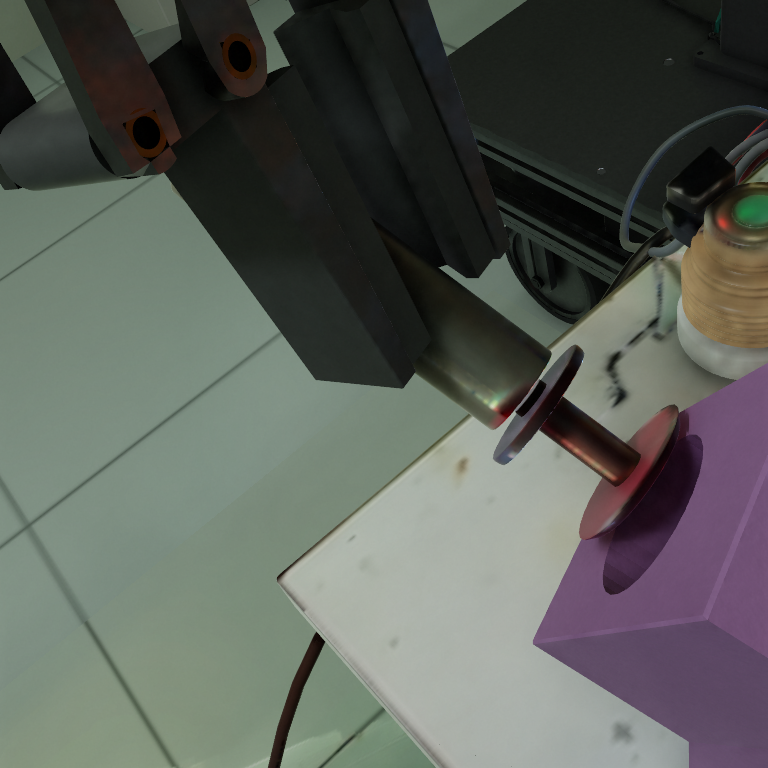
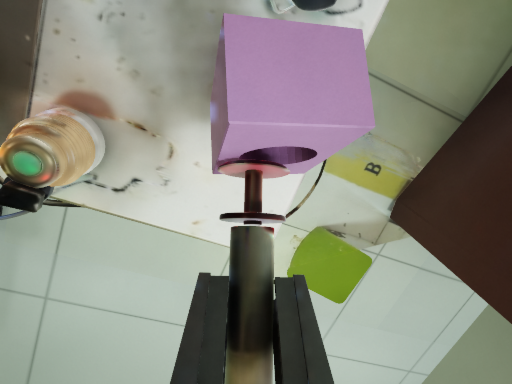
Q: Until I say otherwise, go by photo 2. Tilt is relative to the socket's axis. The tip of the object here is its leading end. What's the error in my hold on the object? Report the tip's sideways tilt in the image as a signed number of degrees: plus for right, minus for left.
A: 5°

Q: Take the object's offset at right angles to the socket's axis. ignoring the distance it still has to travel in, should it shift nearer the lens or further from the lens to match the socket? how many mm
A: nearer the lens, 6.9 mm

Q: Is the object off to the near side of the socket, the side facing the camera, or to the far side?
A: far

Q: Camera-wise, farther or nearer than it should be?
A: Farther

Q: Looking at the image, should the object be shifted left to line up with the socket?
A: No

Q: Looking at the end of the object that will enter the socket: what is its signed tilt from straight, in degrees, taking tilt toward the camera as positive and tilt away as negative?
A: -2°
